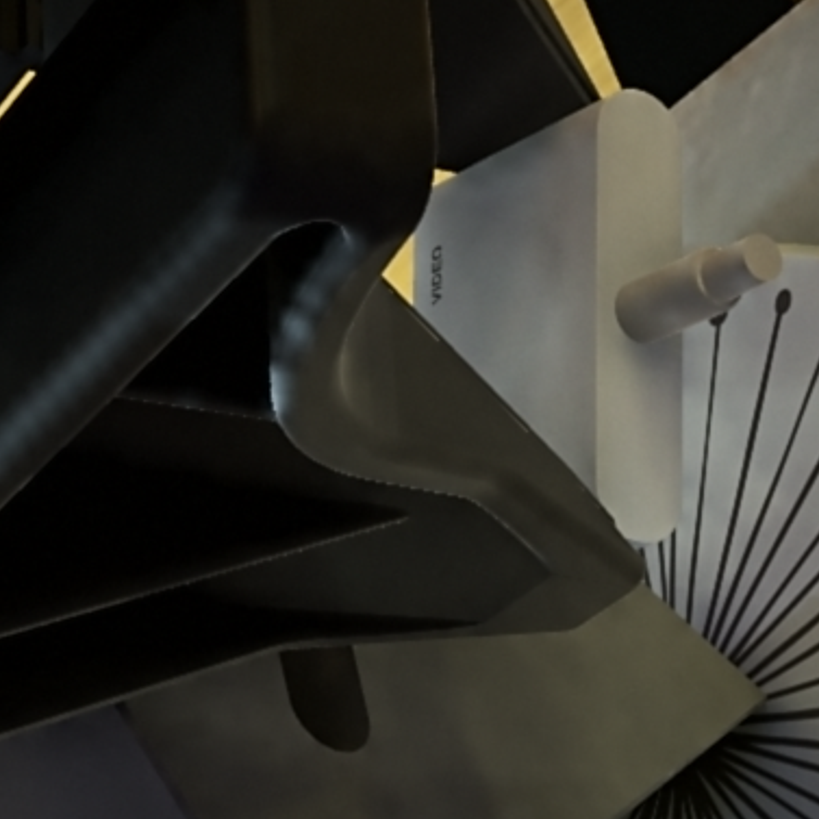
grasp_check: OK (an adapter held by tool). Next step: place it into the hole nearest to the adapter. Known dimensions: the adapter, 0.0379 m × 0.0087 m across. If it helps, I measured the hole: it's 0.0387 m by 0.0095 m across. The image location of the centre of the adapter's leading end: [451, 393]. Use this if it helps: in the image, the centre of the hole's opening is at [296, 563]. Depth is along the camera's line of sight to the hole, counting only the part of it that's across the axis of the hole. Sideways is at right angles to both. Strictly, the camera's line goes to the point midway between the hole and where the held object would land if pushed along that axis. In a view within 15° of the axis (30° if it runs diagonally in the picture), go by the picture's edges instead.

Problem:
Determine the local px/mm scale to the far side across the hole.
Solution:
6.6
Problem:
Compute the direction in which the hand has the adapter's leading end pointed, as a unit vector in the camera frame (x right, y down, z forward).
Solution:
[-0.53, 0.19, 0.83]
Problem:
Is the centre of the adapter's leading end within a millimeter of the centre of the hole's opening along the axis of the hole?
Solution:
no
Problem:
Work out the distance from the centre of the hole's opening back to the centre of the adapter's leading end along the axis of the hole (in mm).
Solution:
23.6
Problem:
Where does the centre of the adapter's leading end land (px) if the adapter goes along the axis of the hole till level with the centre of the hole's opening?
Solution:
[276, 531]
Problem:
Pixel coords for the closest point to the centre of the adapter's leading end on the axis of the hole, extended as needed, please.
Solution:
[473, 426]
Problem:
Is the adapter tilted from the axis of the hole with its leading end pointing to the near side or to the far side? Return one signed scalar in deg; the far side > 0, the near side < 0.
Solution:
20
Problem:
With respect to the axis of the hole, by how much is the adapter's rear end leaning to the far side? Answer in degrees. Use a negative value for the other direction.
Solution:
-20
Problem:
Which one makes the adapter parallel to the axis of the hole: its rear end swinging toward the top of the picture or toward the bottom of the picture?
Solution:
up
